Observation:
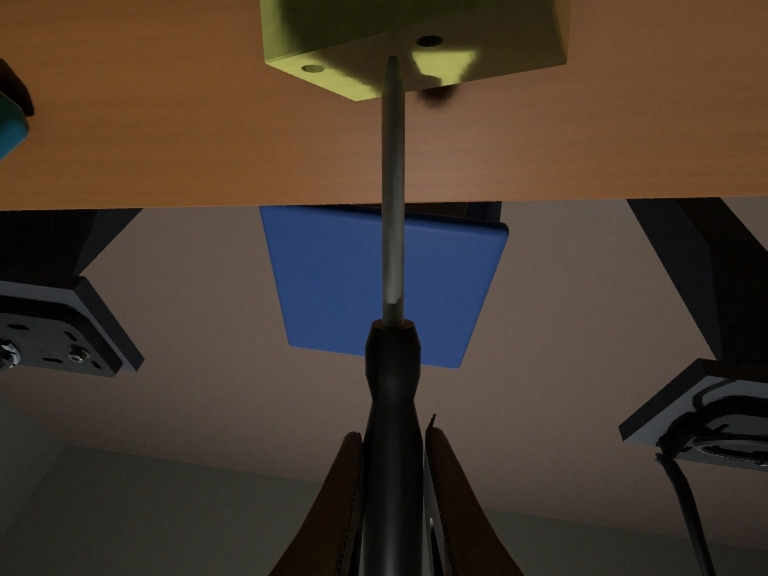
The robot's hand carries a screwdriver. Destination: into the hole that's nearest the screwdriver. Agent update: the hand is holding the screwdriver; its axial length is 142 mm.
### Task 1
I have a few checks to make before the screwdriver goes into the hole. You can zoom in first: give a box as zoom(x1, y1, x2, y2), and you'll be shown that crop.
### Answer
zoom(320, 0, 570, 250)
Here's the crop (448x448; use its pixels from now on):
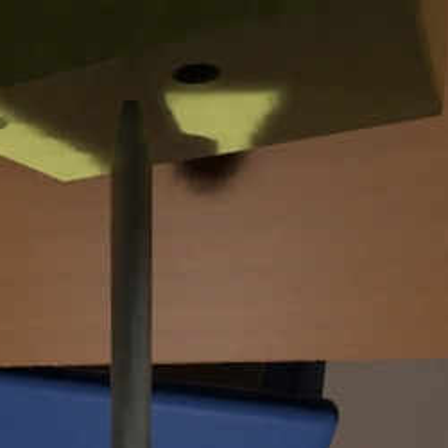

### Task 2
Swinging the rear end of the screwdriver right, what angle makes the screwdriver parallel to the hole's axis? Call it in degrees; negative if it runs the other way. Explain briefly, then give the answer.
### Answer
Leading end at (131, 103)
30 mm back along its center line: (131, 374)
If it were straight, that would be at (134, 374)
The difference has a component of 3.6 px left
At about 8.19 px/mm, that's 3.6 / 8.19 = 0.4 mm
Its rear end leans asin(0.4 / 30) = 1° that way, so its leading end points right
=> 1

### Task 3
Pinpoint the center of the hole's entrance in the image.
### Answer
(196, 74)

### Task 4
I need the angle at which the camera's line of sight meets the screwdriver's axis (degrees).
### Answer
70°

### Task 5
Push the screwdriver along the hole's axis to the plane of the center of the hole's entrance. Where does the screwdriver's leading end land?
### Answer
(130, 77)
